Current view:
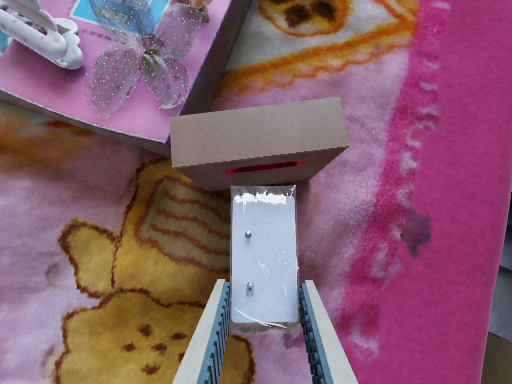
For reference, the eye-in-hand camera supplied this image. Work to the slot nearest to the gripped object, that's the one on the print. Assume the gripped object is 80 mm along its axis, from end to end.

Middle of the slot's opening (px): (264, 167)
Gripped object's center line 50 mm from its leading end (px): (263, 274)
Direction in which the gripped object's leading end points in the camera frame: [0.00, -0.99, 0.14]
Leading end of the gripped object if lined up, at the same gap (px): (266, 185)
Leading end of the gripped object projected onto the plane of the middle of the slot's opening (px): (260, 166)
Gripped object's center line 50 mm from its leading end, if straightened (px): (275, 274)
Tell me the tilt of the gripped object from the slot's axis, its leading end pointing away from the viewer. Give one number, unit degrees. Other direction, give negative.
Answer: -1
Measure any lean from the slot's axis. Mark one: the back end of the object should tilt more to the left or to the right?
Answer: right
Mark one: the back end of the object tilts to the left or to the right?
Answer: left
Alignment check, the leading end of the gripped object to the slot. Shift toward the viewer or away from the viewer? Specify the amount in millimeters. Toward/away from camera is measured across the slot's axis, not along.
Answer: Away, 1.8 mm
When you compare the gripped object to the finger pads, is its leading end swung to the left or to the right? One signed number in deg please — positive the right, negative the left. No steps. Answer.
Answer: 0
